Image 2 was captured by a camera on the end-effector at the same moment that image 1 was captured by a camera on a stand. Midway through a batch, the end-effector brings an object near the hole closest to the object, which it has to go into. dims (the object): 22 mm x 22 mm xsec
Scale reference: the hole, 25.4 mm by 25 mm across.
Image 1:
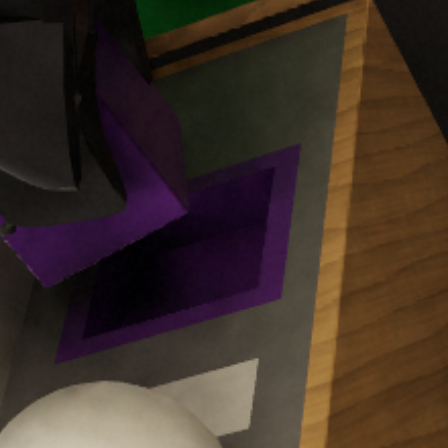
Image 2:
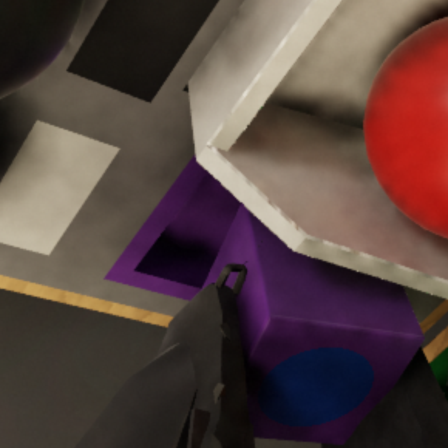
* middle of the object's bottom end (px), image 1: (115, 203)
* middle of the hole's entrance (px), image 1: (180, 252)
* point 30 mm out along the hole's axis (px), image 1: (72, 77)
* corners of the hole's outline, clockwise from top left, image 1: (112, 217), (276, 166), (256, 290), (80, 340)
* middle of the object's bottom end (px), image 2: (285, 263)
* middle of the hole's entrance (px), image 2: (239, 241)
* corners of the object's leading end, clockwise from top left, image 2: (243, 194), (379, 221), (321, 323), (192, 305)
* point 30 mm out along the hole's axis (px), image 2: (267, 419)
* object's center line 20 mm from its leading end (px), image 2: (313, 375)
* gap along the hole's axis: 8.1 mm
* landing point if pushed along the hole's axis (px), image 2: (276, 223)
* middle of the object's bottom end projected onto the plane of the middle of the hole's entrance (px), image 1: (143, 248)
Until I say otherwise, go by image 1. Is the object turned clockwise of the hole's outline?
No.
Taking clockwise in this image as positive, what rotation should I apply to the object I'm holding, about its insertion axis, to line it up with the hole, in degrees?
+11°
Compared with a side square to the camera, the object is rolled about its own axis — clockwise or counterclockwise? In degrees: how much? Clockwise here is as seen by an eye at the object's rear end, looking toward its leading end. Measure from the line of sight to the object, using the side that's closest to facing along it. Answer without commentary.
clockwise, 20°
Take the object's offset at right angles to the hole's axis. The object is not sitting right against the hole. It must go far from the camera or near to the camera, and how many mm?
Near to the camera, by 5.7 mm.
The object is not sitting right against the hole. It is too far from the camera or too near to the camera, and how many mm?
Too far from the camera, by 5.7 mm.
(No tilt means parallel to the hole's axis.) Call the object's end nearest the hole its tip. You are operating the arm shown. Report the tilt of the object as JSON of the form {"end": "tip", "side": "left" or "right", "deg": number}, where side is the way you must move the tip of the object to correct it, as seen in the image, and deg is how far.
{"end": "tip", "side": "left", "deg": 6}
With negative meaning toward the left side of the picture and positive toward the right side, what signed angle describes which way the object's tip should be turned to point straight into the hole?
-6°
